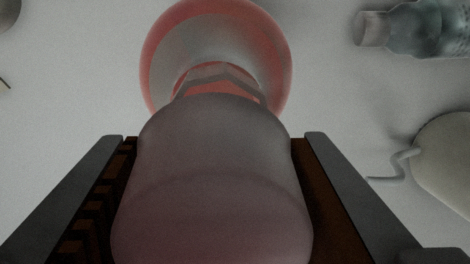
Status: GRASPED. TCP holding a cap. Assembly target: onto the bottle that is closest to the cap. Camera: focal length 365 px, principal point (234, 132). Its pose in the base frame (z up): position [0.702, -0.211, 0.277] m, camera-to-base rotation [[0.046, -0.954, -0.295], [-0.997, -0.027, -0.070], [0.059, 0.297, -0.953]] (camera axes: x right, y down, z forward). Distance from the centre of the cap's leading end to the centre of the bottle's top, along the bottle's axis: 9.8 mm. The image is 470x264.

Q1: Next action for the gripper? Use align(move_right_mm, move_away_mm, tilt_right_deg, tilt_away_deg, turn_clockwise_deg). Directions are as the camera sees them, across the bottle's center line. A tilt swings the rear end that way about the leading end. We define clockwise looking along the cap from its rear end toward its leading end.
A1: align(0.9, -5.0, 1, -12, 0)
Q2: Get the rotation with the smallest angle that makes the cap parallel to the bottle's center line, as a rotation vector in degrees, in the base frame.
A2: [1, 12, 0]
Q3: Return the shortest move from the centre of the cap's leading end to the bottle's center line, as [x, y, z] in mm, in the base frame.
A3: [5.1, -0.6, 0.0]
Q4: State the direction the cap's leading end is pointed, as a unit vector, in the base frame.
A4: [0.21, -0.01, -0.98]
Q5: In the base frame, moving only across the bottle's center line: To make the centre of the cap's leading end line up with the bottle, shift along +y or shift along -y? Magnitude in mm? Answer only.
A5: -y, 1 mm
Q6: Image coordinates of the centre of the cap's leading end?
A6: (214, 165)
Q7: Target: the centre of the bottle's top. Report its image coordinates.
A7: (218, 127)
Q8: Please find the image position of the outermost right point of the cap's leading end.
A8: (294, 163)
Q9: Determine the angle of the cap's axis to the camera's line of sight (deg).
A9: 35°
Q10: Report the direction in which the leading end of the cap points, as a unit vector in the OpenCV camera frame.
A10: [-0.04, -0.49, 0.87]
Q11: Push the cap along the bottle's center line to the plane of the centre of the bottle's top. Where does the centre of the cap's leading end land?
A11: (214, 148)
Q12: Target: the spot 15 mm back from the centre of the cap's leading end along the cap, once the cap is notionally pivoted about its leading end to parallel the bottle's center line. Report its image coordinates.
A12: (215, 202)
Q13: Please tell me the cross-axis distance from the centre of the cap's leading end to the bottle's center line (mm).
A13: 5 mm
